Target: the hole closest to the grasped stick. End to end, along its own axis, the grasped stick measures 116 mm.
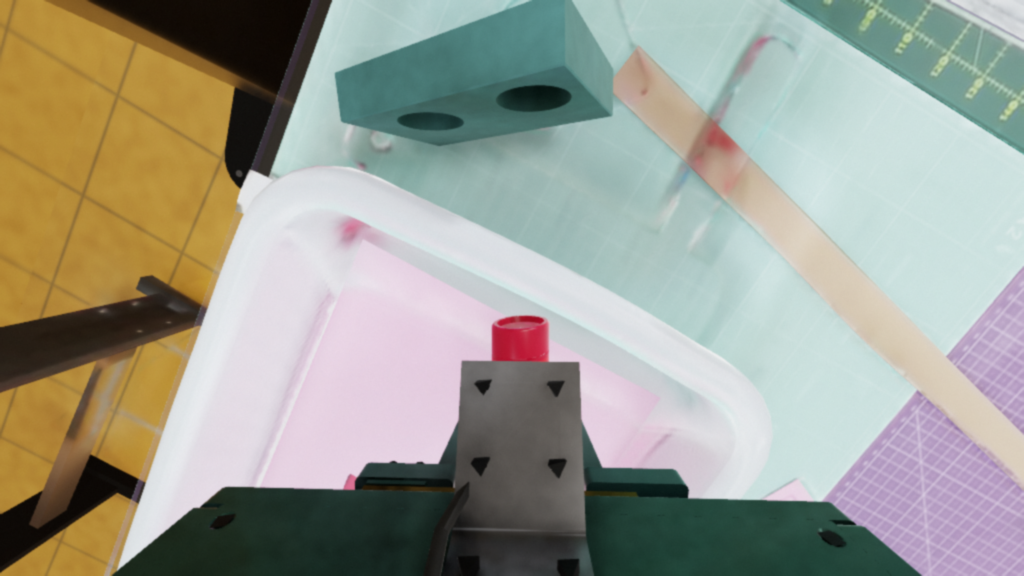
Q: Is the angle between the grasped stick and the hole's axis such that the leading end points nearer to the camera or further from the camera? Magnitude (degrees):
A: 3.6° further
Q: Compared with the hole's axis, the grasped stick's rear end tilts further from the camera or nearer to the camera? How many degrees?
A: 3.6° nearer
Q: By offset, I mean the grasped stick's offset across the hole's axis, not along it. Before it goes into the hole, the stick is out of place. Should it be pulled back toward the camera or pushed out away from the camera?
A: Pulled back
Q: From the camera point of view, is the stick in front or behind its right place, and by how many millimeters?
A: Behind, 7.9 mm
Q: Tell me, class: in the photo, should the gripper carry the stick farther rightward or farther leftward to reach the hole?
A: It should carry it farther rightward.
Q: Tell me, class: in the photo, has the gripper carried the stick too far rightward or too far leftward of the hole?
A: It has carried it too far leftward.
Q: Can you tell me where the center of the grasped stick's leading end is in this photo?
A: [520, 321]
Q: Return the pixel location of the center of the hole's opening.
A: [533, 99]
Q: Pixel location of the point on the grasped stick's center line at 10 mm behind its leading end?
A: [521, 341]
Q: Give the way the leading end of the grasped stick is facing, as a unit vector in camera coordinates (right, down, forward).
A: [-0.05, -0.99, -0.14]
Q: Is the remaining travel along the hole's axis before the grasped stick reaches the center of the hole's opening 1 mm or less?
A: No
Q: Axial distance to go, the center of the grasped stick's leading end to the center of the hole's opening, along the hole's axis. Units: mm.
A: 93.5 mm
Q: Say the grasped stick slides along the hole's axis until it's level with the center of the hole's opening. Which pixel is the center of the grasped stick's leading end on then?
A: [512, 107]
